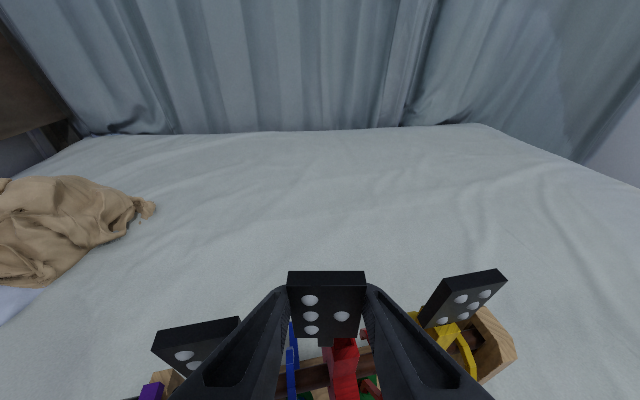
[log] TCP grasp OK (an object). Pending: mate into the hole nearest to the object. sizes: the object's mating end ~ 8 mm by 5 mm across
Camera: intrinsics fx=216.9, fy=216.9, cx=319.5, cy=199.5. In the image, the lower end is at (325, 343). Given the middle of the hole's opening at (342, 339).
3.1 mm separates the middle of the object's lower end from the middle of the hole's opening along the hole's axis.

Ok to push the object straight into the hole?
No. Turn the object 11° counterclockwise, as seen from its top. Move the object 9.0 mm right and 4.6 mm to the far side. Then push it straight in.

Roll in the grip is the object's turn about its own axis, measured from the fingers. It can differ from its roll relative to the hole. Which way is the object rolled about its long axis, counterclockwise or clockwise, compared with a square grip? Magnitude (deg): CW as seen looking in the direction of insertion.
0°

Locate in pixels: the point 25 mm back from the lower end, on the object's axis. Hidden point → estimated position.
(325, 320)

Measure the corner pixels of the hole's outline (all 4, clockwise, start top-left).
(332, 335), (349, 331), (353, 345), (335, 349)

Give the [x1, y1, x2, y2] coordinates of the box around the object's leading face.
[318, 339, 332, 348]

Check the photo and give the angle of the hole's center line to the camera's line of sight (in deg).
22

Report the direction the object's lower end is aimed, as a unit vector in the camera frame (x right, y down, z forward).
[0.01, 0.82, 0.57]

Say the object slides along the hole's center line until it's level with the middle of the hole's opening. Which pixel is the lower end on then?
(325, 346)

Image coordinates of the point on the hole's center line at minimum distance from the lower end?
(342, 337)
